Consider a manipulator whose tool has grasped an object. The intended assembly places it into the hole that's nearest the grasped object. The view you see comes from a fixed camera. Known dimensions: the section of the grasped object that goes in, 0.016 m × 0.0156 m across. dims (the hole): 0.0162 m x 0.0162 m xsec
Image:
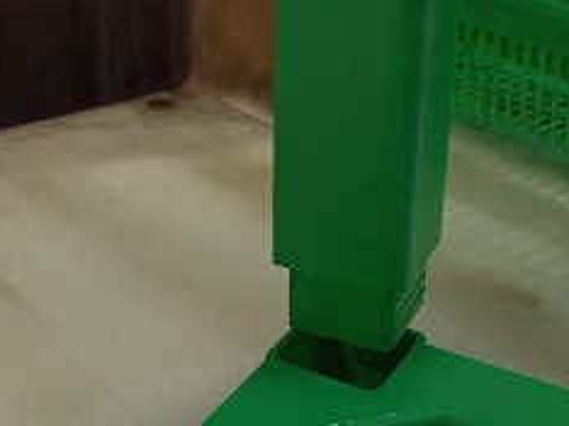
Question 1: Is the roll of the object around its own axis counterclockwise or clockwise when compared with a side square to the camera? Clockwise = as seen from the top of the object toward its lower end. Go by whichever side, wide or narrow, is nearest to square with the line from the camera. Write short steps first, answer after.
Across its lower end, its midline runs from (311, 300) to (408, 326)
Square to the camera, that would run from (306, 310) to (411, 315)
So it's rolled about 21° clockwise
Answer: clockwise
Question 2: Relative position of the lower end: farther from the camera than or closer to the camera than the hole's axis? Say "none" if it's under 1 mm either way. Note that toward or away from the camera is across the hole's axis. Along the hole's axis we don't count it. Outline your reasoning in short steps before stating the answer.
Lower end at (359, 313), hole at (348, 346)
Gap along the axis ≈ 3.0 mm
Pushed straight in, it lands at (357, 330)
Its miss has a component of 16.7 px farther from the camera
Scale that way ≈ 3.78 px/mm
Offset = 16.7 / 3.78 = 4.4 mm
Answer: farther
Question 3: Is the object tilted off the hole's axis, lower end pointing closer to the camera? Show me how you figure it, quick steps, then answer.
If it were straight, the object would be seen about 58° from end-on
It's seen about 56° from end-on
Its top leans 58 - 56 = 2° closer to the camera, so its lower end points farther from the camera
Answer: no
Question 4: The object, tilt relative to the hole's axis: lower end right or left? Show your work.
Lower end at (359, 313)
30 mm back along its center line: (367, 128)
If it were straight, that would be at (376, 125)
The difference has a component of 8.1 px left
At about 7.36 px/mm, that's 8.1 / 7.36 = 1.1 mm
Its top leans asin(1.1 / 30) = 2° that way, so its lower end points right
Answer: right
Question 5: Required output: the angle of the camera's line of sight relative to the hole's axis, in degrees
56°
